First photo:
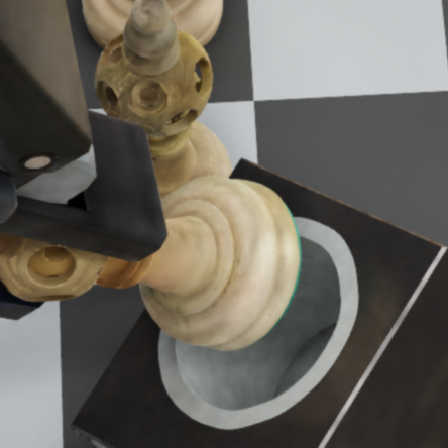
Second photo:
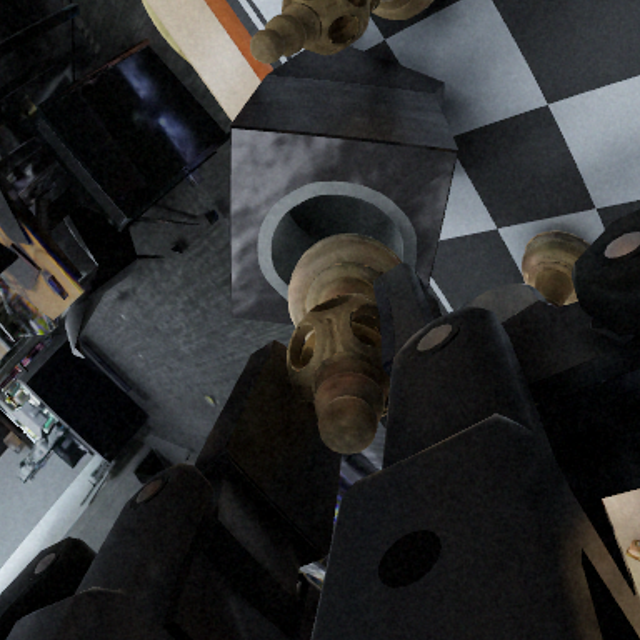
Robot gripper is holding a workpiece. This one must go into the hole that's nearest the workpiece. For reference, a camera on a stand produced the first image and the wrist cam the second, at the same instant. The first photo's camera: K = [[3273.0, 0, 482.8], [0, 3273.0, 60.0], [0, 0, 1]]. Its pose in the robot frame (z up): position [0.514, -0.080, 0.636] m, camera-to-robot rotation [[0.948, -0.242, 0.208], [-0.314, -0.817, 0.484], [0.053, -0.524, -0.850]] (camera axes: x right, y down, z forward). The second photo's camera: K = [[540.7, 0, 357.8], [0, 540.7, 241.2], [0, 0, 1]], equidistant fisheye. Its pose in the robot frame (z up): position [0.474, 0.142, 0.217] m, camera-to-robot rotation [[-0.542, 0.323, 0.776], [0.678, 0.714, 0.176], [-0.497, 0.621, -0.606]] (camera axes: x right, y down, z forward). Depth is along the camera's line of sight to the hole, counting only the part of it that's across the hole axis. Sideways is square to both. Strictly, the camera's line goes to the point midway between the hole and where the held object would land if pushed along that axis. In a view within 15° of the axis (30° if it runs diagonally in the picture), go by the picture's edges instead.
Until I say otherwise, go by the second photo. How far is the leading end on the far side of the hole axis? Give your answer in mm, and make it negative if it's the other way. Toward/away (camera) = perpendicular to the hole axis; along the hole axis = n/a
6.1
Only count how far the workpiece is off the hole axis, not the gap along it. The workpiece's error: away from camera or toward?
Away from the camera.
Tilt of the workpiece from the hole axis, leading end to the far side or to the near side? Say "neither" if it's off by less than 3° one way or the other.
far side
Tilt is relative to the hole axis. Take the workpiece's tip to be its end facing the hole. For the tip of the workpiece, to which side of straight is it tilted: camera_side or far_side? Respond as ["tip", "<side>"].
["tip", "far_side"]
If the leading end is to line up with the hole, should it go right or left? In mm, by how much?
left, 3.7 mm
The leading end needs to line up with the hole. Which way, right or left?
left
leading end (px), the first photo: (240, 266)
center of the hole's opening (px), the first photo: (257, 319)
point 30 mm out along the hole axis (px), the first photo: (158, 239)
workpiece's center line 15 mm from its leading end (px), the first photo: (178, 254)
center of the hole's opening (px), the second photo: (336, 254)
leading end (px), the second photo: (349, 290)
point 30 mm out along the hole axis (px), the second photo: (329, 333)
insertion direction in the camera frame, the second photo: [0.01, -0.52, 0.86]
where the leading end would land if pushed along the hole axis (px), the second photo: (350, 275)
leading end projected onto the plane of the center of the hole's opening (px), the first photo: (260, 283)
